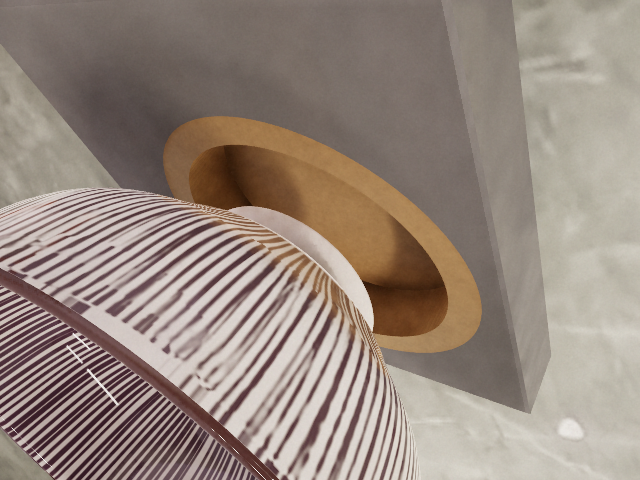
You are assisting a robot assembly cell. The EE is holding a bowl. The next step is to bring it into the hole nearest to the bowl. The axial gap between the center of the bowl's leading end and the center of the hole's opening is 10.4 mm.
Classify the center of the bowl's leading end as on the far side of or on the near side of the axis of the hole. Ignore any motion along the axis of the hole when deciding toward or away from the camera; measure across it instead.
far side
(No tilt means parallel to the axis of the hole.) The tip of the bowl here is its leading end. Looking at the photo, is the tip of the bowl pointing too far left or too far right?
It's pointing too far right.
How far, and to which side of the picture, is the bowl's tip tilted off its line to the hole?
6.2° to the right
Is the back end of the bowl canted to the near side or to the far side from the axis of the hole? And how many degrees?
12.5° to the near side
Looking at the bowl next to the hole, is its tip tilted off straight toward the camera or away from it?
Its tip is tilted off away from the camera.
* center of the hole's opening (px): [310, 252]
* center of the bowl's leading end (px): [288, 284]
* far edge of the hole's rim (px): [284, 294]
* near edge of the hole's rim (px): [353, 186]
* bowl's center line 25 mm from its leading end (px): [230, 354]
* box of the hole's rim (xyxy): [189, 145, 448, 336]
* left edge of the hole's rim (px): [189, 175]
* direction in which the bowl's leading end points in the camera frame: [0.50, -0.60, 0.62]
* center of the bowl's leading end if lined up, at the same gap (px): [291, 283]
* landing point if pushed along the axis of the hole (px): [308, 253]
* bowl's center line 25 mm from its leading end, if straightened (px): [235, 367]
